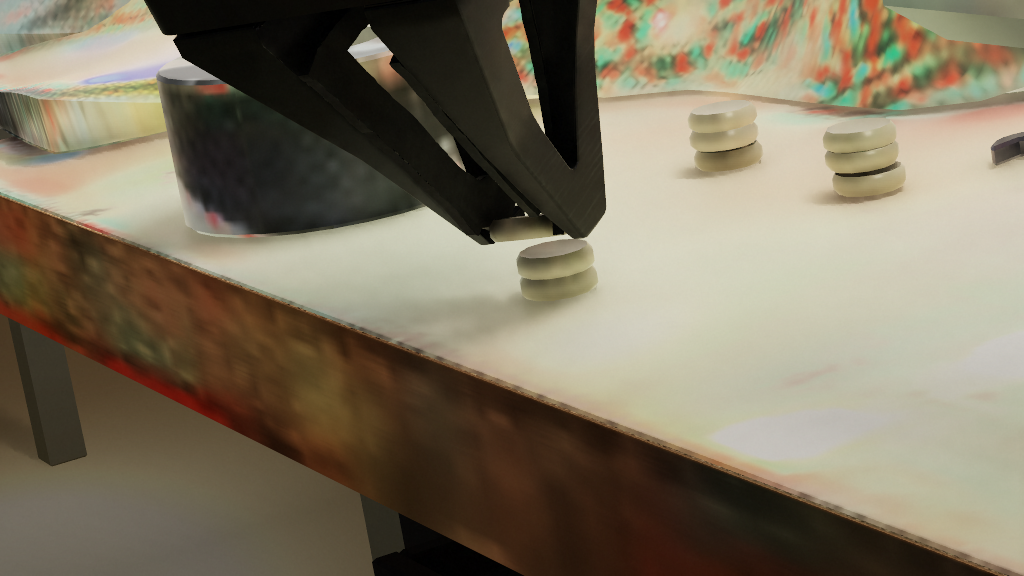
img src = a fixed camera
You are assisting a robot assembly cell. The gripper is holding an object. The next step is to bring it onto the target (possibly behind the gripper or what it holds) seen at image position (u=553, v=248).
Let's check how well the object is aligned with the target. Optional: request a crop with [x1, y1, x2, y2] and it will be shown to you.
[440, 190, 610, 360]
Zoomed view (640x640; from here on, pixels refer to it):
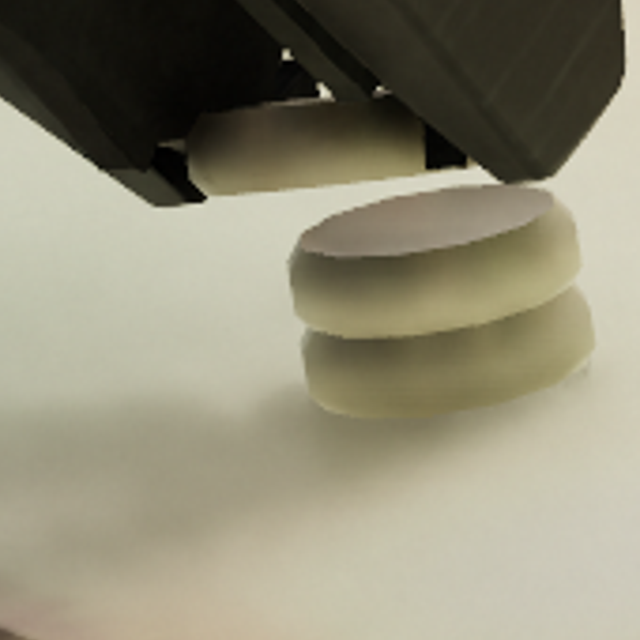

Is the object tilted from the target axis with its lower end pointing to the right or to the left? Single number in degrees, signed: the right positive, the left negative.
-3

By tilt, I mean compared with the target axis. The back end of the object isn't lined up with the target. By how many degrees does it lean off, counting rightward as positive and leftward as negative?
+3°

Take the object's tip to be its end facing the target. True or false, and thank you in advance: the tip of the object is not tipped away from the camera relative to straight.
True

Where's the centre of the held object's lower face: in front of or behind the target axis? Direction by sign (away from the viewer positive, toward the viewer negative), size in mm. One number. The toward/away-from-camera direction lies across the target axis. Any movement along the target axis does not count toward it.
-6.1

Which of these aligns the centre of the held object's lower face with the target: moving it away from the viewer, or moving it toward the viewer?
Away

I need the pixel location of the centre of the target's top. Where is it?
(427, 220)

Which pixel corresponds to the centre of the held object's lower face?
(342, 181)

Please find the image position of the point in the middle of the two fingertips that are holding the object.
(382, 125)

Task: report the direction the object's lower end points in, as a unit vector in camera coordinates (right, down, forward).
[0.11, 0.99, 0.04]

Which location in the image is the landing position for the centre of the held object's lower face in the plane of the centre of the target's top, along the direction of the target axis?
(356, 259)
